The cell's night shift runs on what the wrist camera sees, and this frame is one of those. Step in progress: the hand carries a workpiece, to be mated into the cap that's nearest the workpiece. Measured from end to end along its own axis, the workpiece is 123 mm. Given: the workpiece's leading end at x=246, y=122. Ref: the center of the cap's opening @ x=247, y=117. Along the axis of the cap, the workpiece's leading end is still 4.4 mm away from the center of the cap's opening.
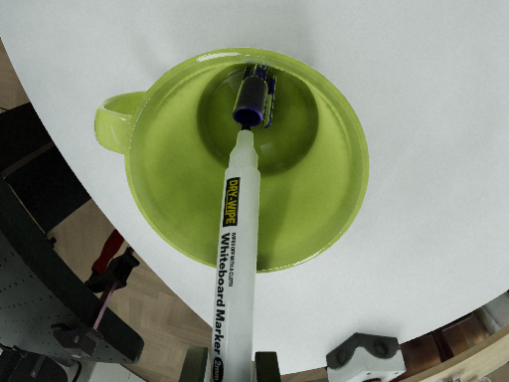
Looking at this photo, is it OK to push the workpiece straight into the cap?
No. Swing the workpiece's rear end 6° left, pivoting on its leading end. Then guide it straight in.
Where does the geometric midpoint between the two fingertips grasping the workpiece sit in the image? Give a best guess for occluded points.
x=231, y=369
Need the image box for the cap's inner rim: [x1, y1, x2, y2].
[234, 108, 260, 126]
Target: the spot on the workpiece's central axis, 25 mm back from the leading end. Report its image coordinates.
x=243, y=166
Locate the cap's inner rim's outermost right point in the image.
x=260, y=120
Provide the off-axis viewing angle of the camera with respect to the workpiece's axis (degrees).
50
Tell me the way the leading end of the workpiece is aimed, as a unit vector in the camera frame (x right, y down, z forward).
[0.04, -0.91, 0.42]
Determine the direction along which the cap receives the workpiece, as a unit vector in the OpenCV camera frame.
[0.15, -0.90, 0.42]
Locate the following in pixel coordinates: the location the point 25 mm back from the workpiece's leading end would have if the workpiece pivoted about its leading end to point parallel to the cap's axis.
x=237, y=166
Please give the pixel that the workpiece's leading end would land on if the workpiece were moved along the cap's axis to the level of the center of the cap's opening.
x=248, y=115
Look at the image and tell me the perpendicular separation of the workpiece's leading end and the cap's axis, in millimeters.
2
